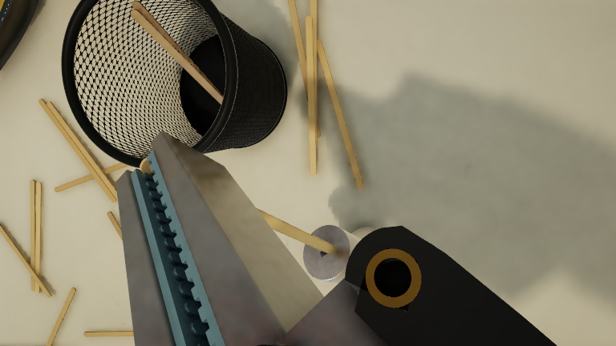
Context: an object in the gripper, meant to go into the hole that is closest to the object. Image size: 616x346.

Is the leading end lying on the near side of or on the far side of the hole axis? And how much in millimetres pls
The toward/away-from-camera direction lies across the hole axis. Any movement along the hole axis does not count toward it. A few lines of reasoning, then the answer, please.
Leading end at [334, 251], hole at [325, 251]
Gap along the axis ≈ 0.9 mm
Pushed straight in, it lands at [335, 251]
Its miss has a component of 9.4 px to the near side
Scale that way ≈ 1.63 px/mm
Offset = 9.4 / 1.63 = 5.8 mm
Answer: near side, 5.8 mm
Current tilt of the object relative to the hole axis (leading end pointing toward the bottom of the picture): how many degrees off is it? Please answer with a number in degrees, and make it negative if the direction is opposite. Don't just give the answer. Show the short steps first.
Leading end at [334, 251]
50 mm back along its center line: [277, 224]
If it were straight, that would be at [273, 225]
The difference has a component of 1.8 px toward the top of the picture
At about 2.53 px/mm, that's 1.8 / 2.53 = 0.7 mm
Its rear end leans asin(0.7 / 50) = 1° that way, so its leading end points toward the bottom of the picture
Answer: 1
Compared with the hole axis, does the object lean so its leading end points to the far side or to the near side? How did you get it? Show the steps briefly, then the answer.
If it were straight, the object would be seen about 32° from end-on
It's seen about 30° from end-on
Its rear end leans 32 - 30 = 2° to the near side, so its leading end points to the far side
Answer: far side
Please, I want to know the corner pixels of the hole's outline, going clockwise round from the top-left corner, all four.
[319, 252], [329, 245], [331, 250], [321, 257]
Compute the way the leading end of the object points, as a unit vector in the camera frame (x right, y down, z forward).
[0.52, 0.39, 0.76]
